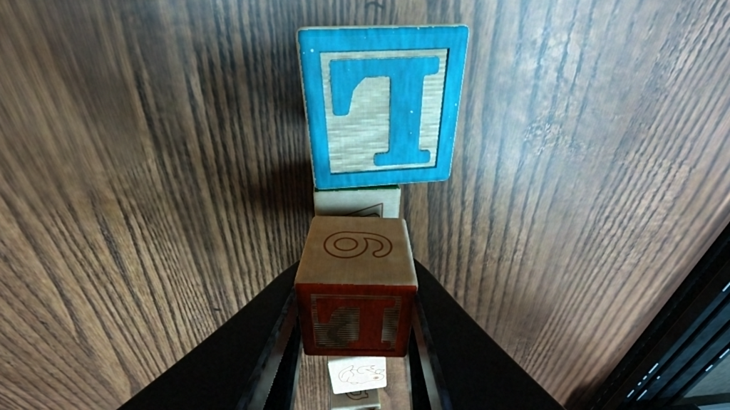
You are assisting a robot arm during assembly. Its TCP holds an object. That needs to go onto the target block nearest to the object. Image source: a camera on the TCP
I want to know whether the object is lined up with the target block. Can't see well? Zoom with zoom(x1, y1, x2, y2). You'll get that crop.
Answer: zoom(230, 140, 480, 390)
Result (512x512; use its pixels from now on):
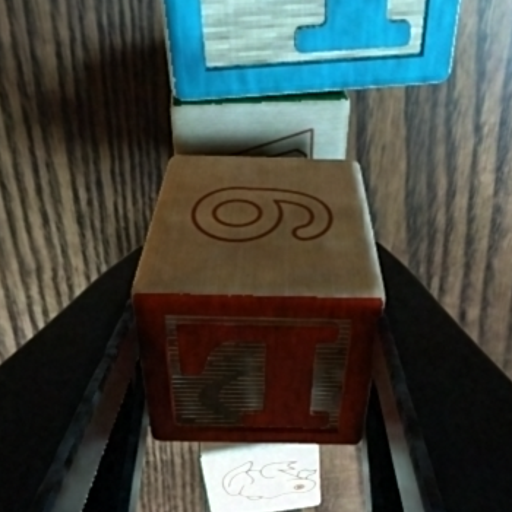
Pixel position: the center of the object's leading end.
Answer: (263, 227)
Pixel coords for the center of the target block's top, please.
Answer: (261, 177)
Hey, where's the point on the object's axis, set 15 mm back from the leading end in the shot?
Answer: (260, 292)
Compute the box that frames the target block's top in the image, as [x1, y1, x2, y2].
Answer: [168, 98, 352, 247]
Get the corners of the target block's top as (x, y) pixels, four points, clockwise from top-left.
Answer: (168, 104), (352, 98), (340, 238), (181, 247)
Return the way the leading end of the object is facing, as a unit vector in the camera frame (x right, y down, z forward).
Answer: [0.01, -0.51, 0.86]
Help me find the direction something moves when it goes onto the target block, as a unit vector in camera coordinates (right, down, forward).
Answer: [-0.11, -0.50, 0.86]
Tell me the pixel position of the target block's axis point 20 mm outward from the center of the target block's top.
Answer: (273, 254)
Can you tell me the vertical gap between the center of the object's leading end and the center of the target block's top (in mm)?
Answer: 7
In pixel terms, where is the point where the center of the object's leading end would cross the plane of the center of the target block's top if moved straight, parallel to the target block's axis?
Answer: (259, 202)
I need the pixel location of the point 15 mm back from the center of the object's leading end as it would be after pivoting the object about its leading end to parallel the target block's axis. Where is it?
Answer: (272, 291)
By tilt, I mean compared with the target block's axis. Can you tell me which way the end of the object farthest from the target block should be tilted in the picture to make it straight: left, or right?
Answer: Right
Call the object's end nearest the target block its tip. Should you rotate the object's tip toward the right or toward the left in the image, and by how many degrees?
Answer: Toward the left, 6.7°
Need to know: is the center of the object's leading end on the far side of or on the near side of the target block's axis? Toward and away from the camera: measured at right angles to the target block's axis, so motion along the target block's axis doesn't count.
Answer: far side
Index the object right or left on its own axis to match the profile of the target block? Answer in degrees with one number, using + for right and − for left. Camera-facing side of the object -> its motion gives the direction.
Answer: -0.5
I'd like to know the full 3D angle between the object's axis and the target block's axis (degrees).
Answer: 6.7
